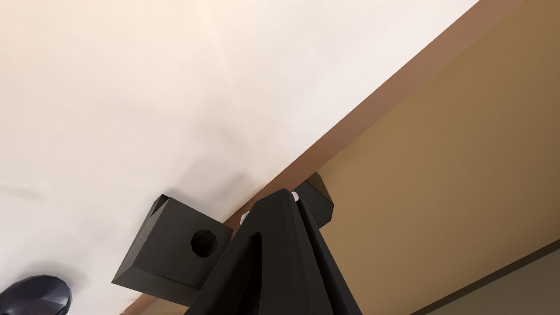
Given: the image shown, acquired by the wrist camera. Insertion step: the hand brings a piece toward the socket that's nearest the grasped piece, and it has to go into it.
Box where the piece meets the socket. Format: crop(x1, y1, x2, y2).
crop(170, 180, 280, 290)
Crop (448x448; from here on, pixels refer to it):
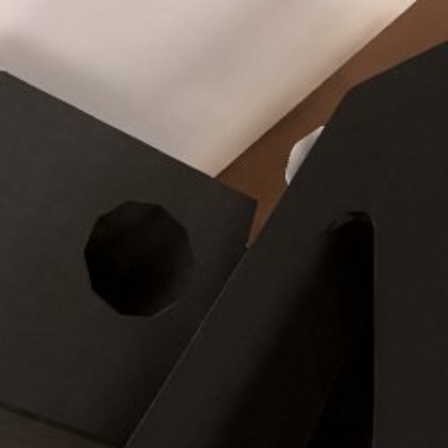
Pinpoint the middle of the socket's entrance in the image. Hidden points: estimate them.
(141, 257)
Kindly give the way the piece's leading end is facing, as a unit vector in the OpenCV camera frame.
[-0.67, 0.50, 0.55]
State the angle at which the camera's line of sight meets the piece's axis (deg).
40°
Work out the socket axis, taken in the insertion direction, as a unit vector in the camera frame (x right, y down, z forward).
[-0.67, 0.52, 0.52]
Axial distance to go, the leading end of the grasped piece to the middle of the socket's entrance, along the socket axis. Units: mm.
16.1 mm
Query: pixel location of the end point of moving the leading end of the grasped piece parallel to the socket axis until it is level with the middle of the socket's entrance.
(208, 238)
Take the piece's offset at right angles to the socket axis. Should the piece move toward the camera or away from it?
toward
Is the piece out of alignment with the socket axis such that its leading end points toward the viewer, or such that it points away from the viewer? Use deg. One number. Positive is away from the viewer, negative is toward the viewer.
2
